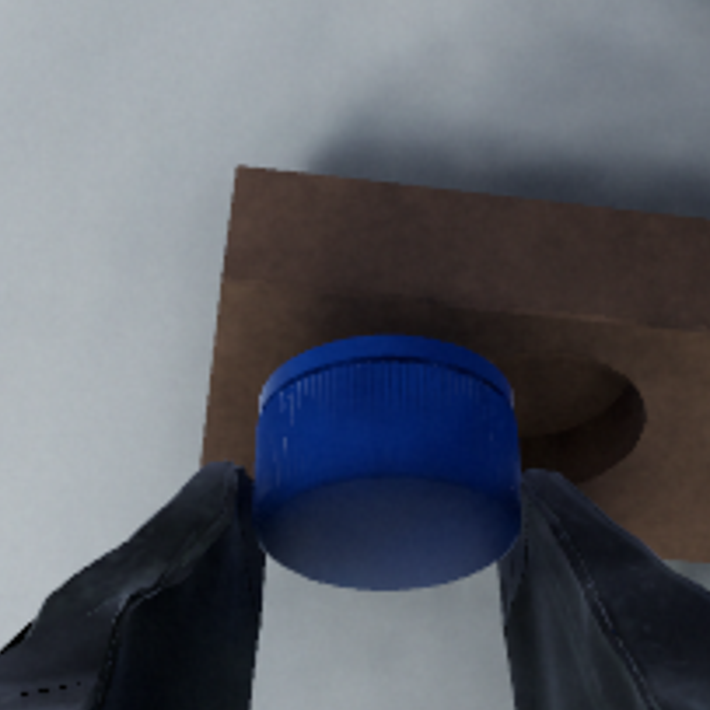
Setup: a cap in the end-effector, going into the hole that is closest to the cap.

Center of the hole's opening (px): [533, 426]
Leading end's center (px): [386, 407]
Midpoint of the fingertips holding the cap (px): [387, 437]
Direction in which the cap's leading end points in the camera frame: [-0.01, -0.70, 0.71]
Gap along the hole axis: 12.3 mm
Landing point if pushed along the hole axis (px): [385, 325]

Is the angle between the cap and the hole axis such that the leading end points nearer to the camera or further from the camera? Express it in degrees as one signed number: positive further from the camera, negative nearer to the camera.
-7

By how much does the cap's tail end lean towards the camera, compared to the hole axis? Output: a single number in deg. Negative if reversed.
-7

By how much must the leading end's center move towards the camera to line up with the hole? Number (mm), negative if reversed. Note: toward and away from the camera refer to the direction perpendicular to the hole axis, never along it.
-22.2

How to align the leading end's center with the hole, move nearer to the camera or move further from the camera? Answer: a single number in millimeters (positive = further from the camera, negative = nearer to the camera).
+22.2

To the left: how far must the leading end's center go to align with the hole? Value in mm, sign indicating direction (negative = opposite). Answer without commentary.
-17.9

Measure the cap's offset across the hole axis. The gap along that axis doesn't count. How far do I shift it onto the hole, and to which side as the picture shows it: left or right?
17.9 mm to the right
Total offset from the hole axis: 28.5 mm
